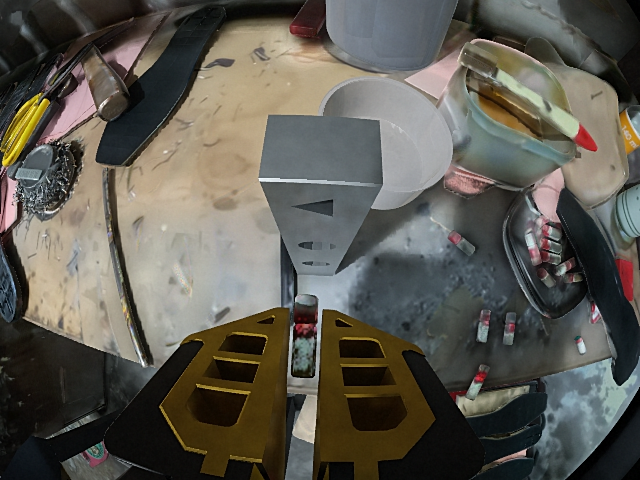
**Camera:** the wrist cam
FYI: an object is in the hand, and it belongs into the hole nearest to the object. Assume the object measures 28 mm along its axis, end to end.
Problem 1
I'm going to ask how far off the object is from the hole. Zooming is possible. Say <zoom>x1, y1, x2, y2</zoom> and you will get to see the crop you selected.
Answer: <zoom>190, 170, 410, 390</zoom>
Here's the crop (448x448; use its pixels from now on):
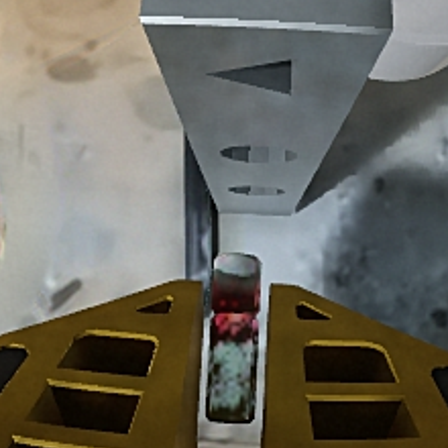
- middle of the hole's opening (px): (259, 155)
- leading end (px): (238, 257)
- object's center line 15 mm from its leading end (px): (233, 343)
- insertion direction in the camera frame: [0.04, -0.97, 0.24]
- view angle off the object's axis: 77°
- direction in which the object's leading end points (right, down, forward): [0.04, -0.91, 0.41]
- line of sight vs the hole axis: 77°
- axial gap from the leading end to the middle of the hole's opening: 18.8 mm
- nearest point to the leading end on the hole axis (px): (254, 258)
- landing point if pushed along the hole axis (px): (243, 151)
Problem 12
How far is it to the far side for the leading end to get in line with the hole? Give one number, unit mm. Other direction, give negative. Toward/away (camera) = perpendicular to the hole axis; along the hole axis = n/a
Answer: 2.4
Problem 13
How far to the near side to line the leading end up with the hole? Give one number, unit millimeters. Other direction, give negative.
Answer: -2.4
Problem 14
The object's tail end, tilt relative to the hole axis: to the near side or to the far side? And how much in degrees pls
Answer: 10° to the near side
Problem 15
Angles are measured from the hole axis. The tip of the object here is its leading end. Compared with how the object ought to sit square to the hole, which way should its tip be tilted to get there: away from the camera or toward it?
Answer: Toward it
